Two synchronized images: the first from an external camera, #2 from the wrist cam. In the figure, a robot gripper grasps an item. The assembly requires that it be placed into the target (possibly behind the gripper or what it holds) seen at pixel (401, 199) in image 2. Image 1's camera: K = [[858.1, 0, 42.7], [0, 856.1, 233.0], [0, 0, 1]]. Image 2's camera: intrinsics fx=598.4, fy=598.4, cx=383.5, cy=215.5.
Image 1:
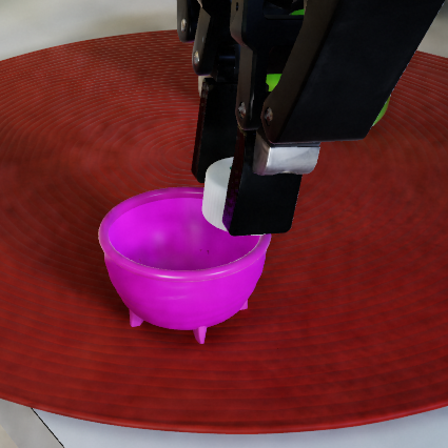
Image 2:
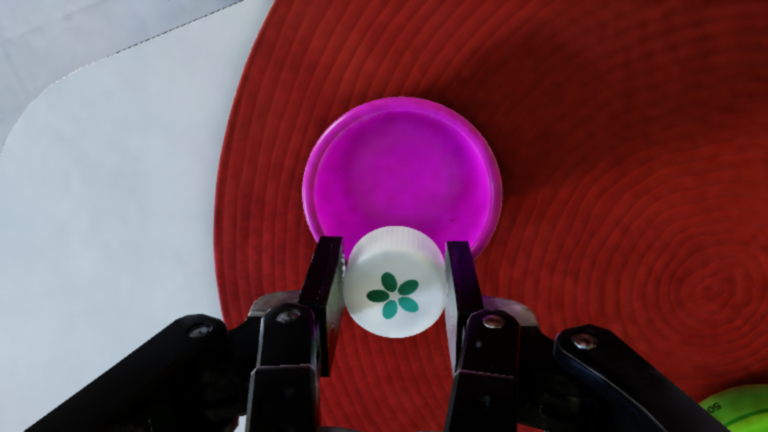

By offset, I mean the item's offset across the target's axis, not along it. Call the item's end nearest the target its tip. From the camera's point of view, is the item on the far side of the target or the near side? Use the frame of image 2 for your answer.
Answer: The far side
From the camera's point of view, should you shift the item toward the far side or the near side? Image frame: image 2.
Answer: The near side
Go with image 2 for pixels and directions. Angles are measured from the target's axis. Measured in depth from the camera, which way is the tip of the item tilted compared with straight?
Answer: Toward the camera
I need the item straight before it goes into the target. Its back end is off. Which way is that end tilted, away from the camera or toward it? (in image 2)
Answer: Away from the camera.
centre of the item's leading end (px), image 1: (244, 214)
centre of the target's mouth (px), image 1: (183, 226)
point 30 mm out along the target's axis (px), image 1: (183, 149)
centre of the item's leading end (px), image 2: (396, 268)
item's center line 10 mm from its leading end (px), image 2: (395, 285)
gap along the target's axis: 1.6 mm
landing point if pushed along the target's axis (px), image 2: (396, 266)
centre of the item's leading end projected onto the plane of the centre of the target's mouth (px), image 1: (244, 218)
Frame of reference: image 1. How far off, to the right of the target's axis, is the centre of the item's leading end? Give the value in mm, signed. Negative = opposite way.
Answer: 20.9
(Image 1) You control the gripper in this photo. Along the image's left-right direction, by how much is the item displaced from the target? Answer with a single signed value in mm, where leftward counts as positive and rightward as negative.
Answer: -20.9 mm
